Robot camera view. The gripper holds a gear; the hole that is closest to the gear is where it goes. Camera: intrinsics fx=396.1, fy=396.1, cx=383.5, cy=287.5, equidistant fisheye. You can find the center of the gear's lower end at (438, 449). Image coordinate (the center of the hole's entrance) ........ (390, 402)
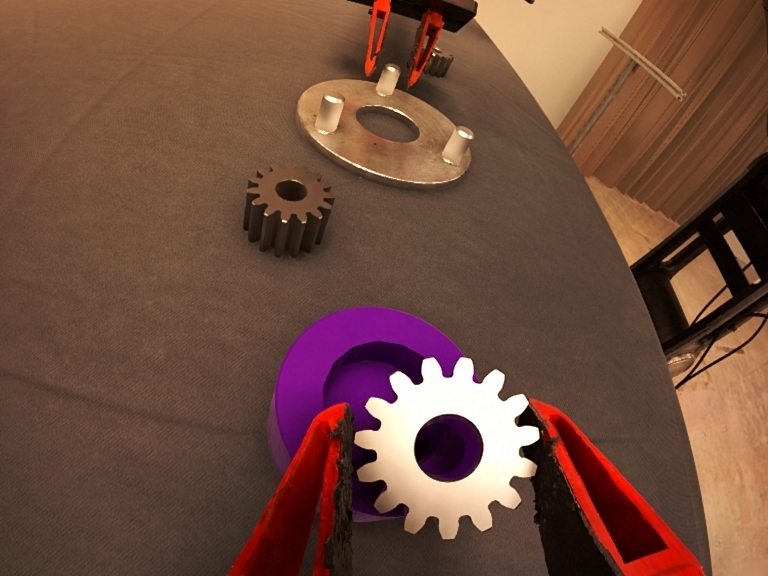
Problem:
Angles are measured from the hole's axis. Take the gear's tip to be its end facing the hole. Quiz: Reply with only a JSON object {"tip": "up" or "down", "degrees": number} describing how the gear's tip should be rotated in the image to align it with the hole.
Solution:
{"tip": "down", "degrees": 13}
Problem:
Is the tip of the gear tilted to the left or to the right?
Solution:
The tip is tilted to the right.
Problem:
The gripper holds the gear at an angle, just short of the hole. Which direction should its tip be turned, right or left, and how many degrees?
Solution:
Left, 21 degrees
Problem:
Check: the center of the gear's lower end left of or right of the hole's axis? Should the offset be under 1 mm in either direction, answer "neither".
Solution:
right
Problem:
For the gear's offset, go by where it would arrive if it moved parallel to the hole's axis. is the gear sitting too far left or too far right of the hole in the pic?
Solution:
too far right
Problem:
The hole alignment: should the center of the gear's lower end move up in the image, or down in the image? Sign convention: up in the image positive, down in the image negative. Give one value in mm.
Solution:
16.9
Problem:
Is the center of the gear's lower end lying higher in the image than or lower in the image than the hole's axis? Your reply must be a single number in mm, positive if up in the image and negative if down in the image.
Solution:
-16.9
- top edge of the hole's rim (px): (390, 342)
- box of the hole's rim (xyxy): [323, 341, 451, 468]
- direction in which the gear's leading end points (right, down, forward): [0.05, 0.40, 0.91]
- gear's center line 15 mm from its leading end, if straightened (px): (465, 435)
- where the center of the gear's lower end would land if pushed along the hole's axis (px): (423, 456)
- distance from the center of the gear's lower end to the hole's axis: 19.8 mm
